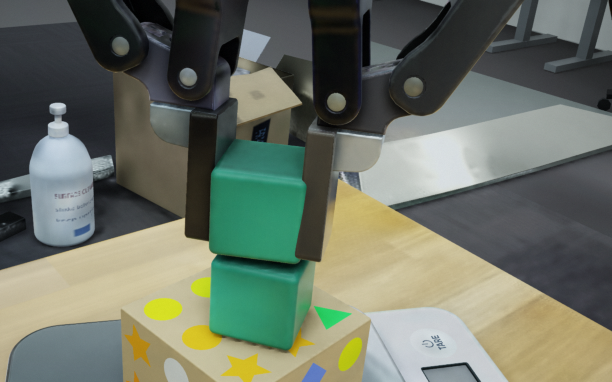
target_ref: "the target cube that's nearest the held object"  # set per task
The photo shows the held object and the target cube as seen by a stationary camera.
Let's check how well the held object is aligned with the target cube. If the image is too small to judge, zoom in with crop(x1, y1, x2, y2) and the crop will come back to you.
crop(170, 110, 370, 310)
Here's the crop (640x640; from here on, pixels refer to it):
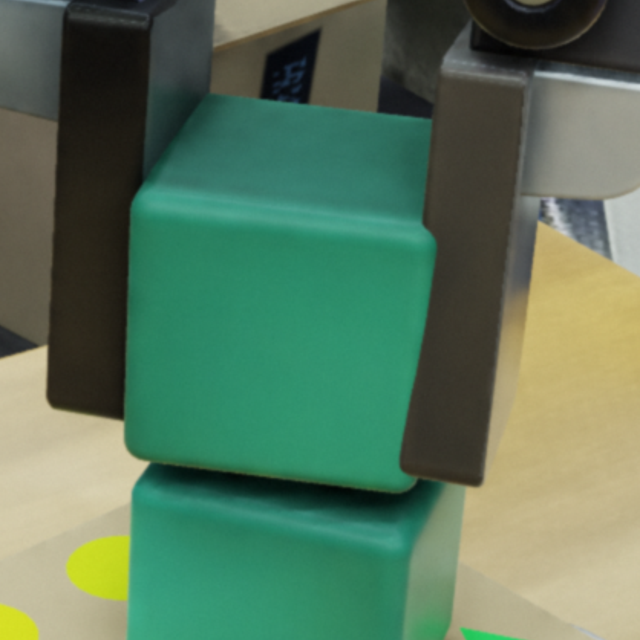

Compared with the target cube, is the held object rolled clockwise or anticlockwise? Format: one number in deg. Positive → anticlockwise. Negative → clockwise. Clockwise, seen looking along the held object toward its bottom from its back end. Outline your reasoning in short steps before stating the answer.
Across its bottom, its midline runs from (151, 395) to (430, 430)
Matched to the target cube, that would run from (157, 385) to (426, 441)
So it's rolled about 9° anticlockwise
So: 9

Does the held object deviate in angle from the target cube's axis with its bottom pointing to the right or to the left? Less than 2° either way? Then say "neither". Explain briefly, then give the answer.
Bottom at (290, 412)
20 mm back along its center line: (303, 213)
If it were straight, that would be at (303, 213)
The difference has a component of 0.0 px to the left
At about 11.55 px/mm, that's 0.0 / 11.55 = 0.0 mm
Its back end leans asin(0.0 / 20) = 0° that way
So: neither

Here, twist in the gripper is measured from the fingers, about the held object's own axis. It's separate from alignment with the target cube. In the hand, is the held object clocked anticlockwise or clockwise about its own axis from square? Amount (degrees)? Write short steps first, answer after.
Across its bottom, its midline runs from (151, 395) to (430, 430)
Square in the fingers, that would run from (154, 389) to (428, 436)
So it's rolled about 5° anticlockwise
So: 5° anticlockwise

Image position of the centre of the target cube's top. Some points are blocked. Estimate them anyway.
(309, 442)

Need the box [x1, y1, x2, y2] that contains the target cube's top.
[127, 354, 476, 543]

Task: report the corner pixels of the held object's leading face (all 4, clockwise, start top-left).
(180, 332), (444, 364), (414, 504), (119, 466)

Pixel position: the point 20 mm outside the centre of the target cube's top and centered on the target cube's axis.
(323, 246)

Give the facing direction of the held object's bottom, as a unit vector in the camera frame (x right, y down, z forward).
[-0.09, 0.90, 0.43]

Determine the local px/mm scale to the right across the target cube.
11.0

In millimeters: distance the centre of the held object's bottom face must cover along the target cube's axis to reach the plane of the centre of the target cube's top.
2.9 mm

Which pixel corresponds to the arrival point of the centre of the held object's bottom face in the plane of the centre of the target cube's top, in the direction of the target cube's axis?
(288, 440)
